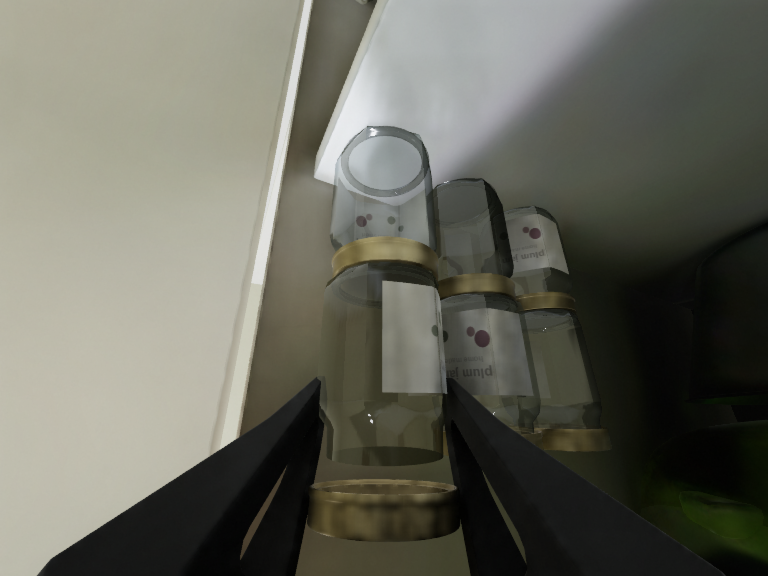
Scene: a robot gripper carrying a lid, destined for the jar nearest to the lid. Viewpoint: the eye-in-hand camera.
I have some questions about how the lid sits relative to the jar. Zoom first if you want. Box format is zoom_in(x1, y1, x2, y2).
zoom_in(280, 326, 530, 576)
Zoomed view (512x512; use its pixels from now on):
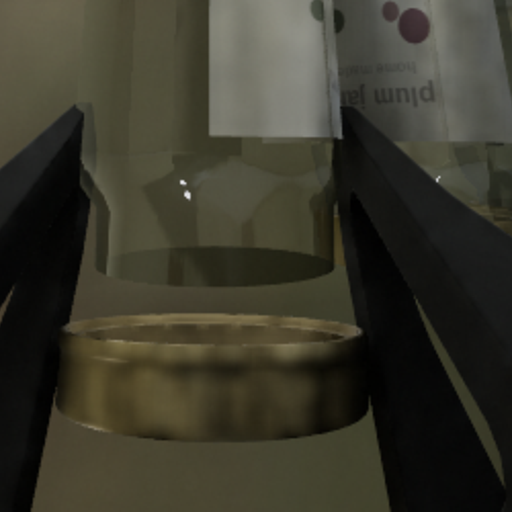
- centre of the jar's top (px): [214, 263]
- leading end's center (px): [212, 326]
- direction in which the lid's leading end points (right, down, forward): [0.01, -0.87, 0.50]
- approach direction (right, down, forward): [0.00, -0.93, 0.37]
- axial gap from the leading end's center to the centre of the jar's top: 8 mm
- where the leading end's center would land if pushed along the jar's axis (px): [212, 269]
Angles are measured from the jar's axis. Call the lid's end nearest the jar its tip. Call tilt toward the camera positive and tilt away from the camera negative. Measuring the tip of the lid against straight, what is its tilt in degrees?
-8°
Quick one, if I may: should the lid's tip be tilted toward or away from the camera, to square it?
Toward
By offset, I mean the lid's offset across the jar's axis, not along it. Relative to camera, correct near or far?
Far
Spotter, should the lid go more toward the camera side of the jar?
No
